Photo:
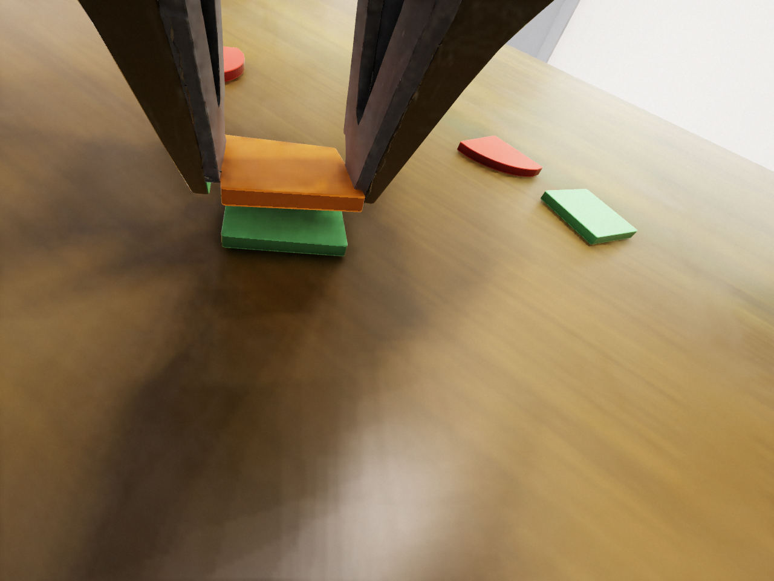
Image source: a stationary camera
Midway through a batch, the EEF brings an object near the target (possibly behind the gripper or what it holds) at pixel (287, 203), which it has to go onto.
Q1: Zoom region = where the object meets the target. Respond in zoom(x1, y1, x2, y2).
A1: zoom(140, 50, 430, 340)
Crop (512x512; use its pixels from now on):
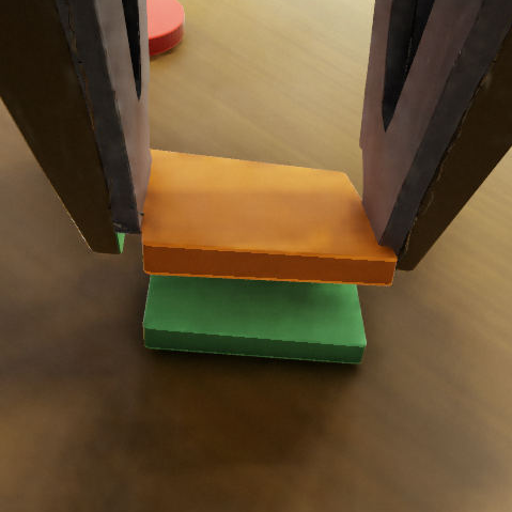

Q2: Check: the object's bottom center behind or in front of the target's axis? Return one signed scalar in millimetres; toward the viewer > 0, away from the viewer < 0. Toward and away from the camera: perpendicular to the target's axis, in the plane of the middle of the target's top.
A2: 2.7

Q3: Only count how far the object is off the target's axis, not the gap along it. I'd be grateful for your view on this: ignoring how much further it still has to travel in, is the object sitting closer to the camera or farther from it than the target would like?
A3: closer
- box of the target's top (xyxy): [141, 203, 368, 345]

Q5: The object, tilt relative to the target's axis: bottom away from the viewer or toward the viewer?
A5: toward

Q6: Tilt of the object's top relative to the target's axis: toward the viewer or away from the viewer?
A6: away
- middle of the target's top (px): (259, 271)

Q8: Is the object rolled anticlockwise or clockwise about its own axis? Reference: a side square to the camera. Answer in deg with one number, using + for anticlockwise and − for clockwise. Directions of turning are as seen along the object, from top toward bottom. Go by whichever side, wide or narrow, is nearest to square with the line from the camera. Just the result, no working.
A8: 9

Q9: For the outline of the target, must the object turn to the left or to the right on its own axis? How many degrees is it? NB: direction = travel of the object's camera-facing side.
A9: 6° left

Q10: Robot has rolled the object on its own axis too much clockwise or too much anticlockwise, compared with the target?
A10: anticlockwise

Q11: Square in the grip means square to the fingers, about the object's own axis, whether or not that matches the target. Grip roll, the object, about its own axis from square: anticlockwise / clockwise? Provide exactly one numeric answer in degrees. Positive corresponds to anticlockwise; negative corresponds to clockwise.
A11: 5

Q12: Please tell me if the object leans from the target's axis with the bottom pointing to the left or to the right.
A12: right

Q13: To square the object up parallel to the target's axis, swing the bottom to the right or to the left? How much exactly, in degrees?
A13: 2° left
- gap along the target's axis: 7.8 mm
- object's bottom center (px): (261, 228)
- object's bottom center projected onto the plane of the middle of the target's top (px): (255, 283)
